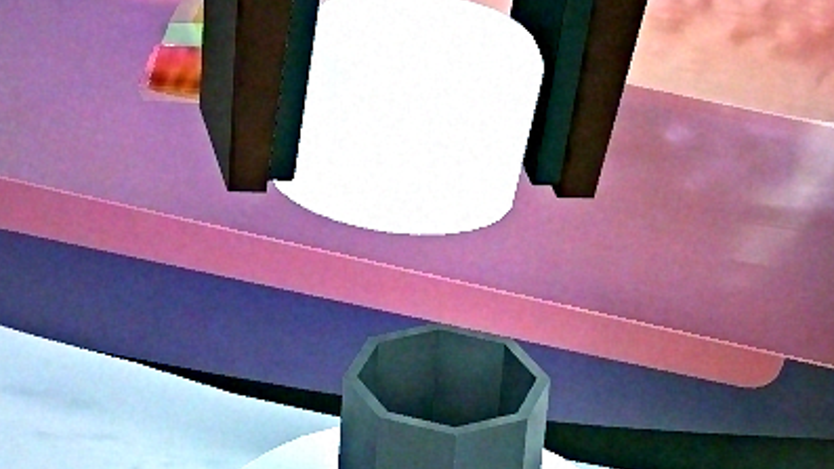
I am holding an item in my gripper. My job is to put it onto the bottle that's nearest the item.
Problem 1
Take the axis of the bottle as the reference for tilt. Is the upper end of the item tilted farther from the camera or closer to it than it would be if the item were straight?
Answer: farther
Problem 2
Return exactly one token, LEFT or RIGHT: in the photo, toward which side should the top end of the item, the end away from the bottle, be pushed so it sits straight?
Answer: LEFT
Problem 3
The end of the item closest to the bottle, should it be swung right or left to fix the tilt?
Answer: It should be swung right.
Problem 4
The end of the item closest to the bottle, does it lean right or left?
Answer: It leans left.
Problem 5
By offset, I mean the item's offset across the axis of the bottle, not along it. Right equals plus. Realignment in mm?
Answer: 7.8 mm
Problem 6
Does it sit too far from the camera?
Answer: Yes.
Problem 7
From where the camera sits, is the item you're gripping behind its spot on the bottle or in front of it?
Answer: Behind
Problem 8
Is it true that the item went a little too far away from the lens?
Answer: Yes
